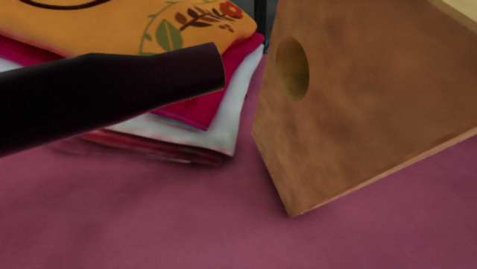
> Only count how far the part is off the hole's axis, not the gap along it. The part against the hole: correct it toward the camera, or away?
toward the camera

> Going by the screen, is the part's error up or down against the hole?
The error is up on the screen.

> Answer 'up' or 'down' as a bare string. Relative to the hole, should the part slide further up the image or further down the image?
down
